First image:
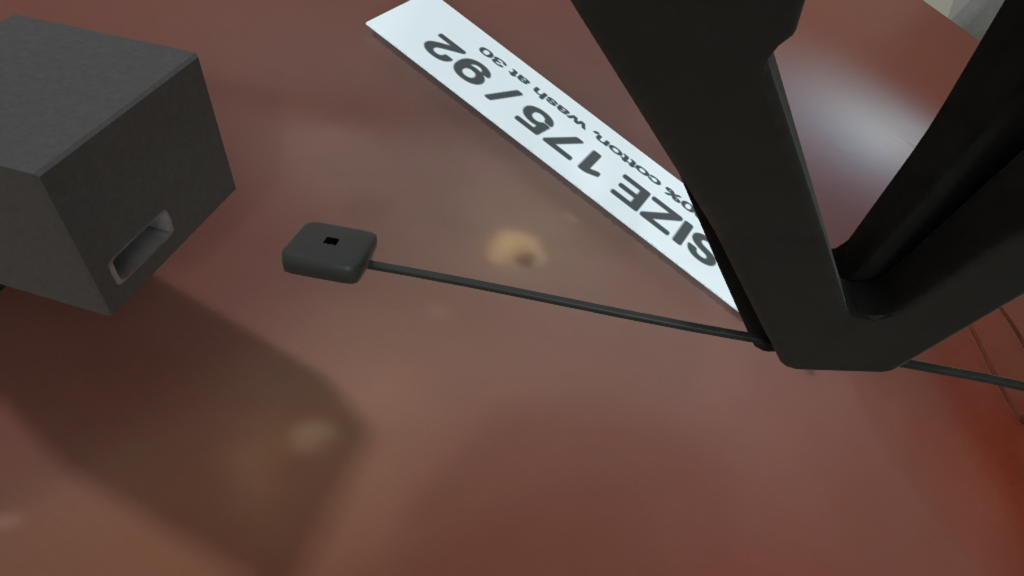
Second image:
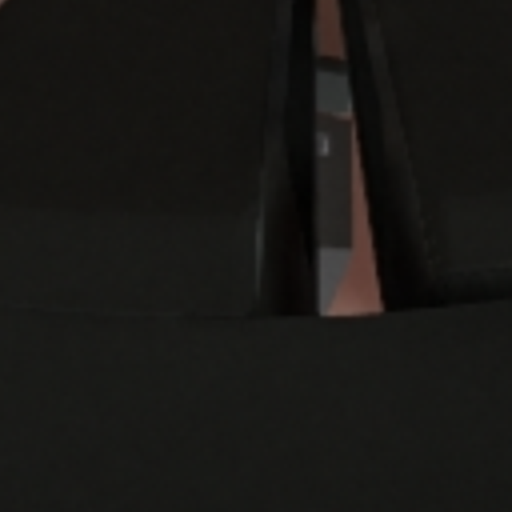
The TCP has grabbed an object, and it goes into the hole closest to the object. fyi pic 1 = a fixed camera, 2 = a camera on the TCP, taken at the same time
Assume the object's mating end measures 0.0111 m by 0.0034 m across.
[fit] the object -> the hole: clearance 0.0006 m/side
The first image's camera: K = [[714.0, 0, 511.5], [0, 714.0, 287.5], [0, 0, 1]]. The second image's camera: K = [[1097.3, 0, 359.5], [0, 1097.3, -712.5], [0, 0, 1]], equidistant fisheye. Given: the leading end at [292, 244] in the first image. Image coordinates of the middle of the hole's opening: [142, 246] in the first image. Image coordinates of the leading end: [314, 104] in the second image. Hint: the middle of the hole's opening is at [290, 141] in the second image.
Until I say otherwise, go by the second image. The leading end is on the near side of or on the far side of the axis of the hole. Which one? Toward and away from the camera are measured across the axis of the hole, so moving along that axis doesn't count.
Near side
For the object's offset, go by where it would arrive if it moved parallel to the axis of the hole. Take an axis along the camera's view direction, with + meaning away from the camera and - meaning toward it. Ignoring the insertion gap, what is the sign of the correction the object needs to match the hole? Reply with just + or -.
+
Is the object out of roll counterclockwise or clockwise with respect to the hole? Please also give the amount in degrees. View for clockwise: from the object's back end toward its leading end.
Clockwise, 15 degrees
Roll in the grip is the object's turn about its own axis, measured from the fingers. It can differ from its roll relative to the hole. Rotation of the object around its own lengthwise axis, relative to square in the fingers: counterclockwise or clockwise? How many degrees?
Clockwise, 18 degrees
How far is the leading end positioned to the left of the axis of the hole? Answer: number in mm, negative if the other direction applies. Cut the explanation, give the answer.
-2.1
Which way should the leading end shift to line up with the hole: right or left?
Left
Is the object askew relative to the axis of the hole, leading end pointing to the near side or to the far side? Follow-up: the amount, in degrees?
Near side, 2 degrees
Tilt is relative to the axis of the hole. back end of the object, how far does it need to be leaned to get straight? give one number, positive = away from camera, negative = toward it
-2°
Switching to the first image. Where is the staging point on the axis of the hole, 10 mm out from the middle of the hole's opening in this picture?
[198, 261]
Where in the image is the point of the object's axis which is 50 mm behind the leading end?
[645, 313]
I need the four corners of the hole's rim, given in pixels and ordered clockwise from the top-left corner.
[111, 261], [163, 211], [171, 233], [121, 282]
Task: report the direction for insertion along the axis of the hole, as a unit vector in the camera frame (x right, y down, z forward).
[-0.95, -0.24, 0.18]
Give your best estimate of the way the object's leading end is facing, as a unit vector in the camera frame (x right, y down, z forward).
[-0.98, -0.19, 0.05]
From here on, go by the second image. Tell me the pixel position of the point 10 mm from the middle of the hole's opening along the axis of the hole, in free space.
[298, 112]
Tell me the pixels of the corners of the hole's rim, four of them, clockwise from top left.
[254, 126], [328, 133], [328, 155], [252, 148]
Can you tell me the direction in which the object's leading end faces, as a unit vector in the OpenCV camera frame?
[-0.02, 0.98, 0.21]
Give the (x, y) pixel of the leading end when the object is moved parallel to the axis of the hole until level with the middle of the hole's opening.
[291, 188]
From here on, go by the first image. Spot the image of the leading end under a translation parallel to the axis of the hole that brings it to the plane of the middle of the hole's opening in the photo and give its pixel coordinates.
[119, 199]
